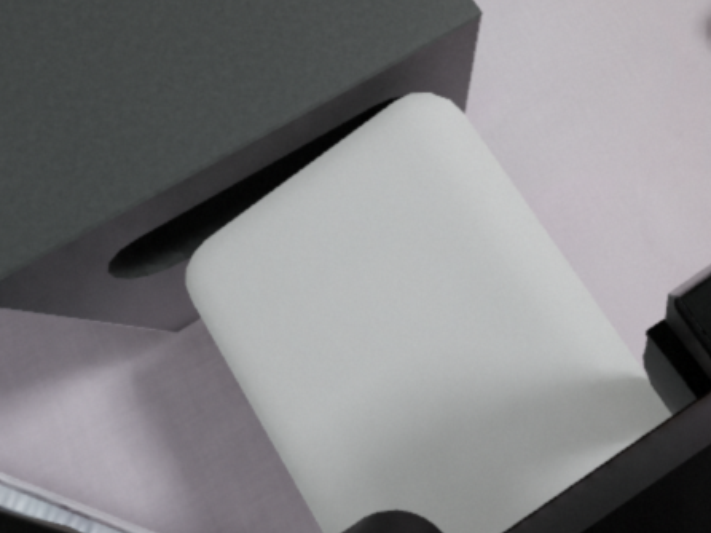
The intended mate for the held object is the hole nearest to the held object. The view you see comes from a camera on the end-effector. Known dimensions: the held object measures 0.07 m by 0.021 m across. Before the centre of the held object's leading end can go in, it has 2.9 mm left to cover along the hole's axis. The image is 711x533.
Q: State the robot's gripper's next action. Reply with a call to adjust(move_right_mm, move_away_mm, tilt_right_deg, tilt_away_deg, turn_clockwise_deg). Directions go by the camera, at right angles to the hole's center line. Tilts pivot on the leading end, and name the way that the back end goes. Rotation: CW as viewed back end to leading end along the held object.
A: adjust(-7.0, 6.2, 1, 1, 19)
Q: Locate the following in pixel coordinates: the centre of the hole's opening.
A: (276, 185)
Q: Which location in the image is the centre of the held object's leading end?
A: (306, 171)
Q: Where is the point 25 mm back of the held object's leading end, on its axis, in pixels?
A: (367, 267)
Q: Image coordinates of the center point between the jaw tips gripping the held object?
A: (538, 517)
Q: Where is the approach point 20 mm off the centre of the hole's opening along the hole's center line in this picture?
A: (323, 259)
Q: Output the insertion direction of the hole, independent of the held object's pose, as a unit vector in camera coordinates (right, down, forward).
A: [-0.57, -0.81, 0.15]
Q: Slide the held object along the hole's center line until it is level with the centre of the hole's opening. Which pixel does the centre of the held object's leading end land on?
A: (299, 160)
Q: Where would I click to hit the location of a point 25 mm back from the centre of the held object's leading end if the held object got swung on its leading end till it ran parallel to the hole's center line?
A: (368, 267)
